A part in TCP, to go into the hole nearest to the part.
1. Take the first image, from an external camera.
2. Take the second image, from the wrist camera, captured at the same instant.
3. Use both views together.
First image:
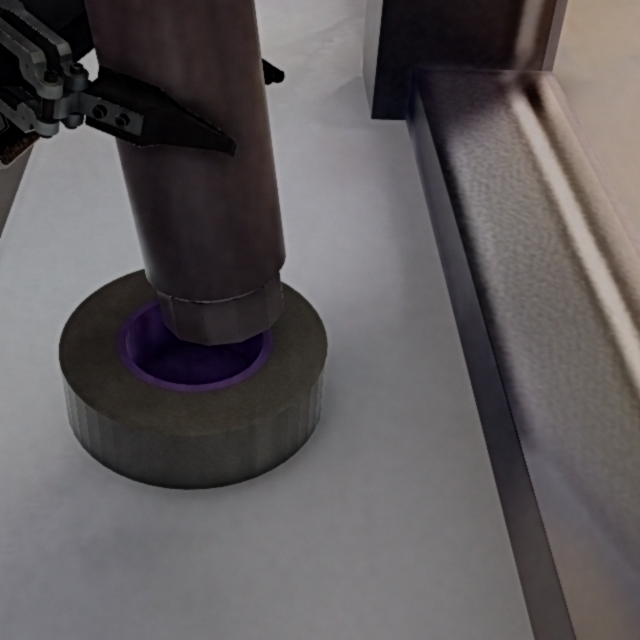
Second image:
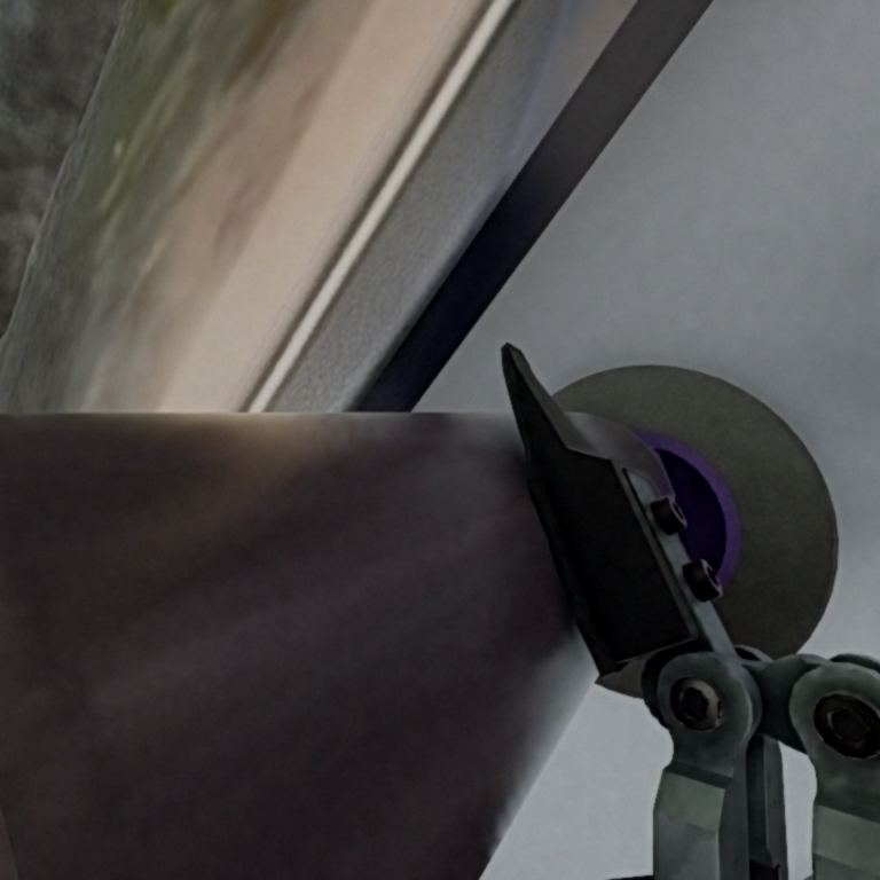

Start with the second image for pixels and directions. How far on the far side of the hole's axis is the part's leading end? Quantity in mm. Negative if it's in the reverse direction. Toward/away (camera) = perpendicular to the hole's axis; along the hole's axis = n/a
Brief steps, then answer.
The second image: leading end at (590, 497), hole at (630, 526)
The first image: leading end at (224, 308), hole at (195, 338)
Let g be the gap along the axis, d the offset away from the second image's camera, and s the offset downward in the second image
s ≈ -13.5 mm
In the second image it looks 12.3 mm out along the axis: 0.26 g + 0.96 d + 0.1 s = 12.3
In the first image it looks 15.3 mm out along the axis: 0.76 g + 0.48 d + 0.44 s = 15.3
Solving: g = 22.9 mm, d = 8.0 mm
So: 8.0
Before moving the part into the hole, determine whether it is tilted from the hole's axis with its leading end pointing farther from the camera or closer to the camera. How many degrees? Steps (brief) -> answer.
Leading end at (590, 497)
50 mm back along its center line: (549, 519)
If it were straight, that would be at (540, 498)
The difference has a component of 5.4 px closer to the camera
At about 2.83 px/mm, that's 5.4 / 2.83 = 1.9 mm
Its tail end leans asin(1.9 / 50) = 2° that way, so its leading end points farther from the camera
So: farther, 2°
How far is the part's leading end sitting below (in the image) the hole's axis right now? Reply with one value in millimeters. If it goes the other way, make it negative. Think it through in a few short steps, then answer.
Leading end at (590, 497), hole at (630, 526)
Gap along the axis ≈ 22.7 mm
Pushed straight in, it lands at (607, 497)
Its miss has a component of 31.2 px up in the image
Scale that way ≈ 2.31 px/mm
Offset = 31.2 / 2.31 = 13.5 mm
So: -13.5
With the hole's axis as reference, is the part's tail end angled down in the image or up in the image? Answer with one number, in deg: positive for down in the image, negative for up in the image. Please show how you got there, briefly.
Leading end at (590, 497)
50 mm back along its center line: (549, 519)
If it were straight, that would be at (540, 498)
The difference has a component of 21.9 px down in the image
At about 3.07 px/mm, that's 21.9 / 3.07 = 7.1 mm
Its tail end leans asin(7.1 / 50) = 8° that way, so its leading end points up in the image
So: 8
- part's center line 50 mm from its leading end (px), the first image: (209, 225)
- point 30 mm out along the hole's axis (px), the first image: (193, 294)
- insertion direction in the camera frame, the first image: [-0.06, 0.77, 0.63]
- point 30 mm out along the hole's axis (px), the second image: (610, 530)
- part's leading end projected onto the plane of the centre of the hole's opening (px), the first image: (224, 341)
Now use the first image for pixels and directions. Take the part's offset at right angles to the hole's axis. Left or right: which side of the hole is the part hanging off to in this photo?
right
